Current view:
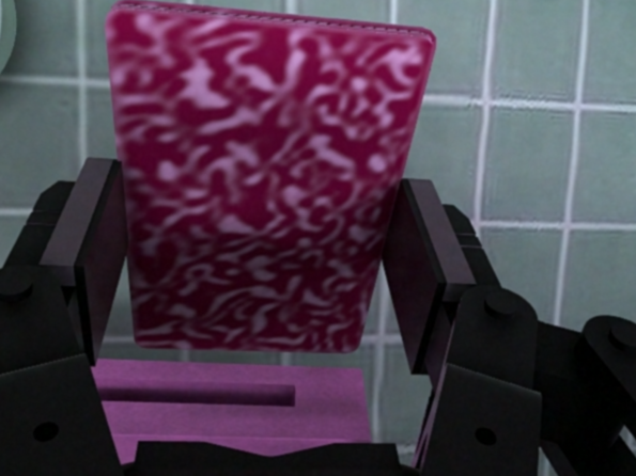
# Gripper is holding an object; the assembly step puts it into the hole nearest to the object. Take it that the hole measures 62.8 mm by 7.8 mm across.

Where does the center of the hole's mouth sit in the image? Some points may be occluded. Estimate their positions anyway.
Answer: [191, 392]

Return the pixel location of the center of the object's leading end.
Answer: [249, 348]

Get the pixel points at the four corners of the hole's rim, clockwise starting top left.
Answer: [84, 377], [295, 385], [296, 406], [78, 400]

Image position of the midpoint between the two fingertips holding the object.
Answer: [261, 213]

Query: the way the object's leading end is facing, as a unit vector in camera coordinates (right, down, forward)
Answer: [-0.13, 0.75, 0.64]

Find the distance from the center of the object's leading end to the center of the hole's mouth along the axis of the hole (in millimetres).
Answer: 32 mm

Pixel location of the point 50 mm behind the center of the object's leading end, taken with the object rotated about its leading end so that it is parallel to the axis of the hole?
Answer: [265, 197]

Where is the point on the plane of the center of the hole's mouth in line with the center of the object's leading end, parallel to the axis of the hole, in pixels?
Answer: [241, 418]

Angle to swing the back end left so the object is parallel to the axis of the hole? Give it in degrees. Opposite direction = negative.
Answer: -1

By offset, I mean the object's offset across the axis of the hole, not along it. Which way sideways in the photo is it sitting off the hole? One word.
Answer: right

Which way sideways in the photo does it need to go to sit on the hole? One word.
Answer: left

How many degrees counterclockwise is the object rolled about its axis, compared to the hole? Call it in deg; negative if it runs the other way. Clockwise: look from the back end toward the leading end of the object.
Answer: 0

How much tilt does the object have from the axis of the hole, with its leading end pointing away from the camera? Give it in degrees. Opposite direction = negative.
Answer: -1

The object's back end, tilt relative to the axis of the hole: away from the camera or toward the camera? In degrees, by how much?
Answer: away, 1°

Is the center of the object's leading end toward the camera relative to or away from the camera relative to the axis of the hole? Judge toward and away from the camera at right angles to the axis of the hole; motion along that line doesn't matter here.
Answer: toward

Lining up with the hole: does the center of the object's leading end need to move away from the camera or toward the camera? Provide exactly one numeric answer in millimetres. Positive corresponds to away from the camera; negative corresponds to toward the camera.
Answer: 9

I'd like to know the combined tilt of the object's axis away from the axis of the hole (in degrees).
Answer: 1°
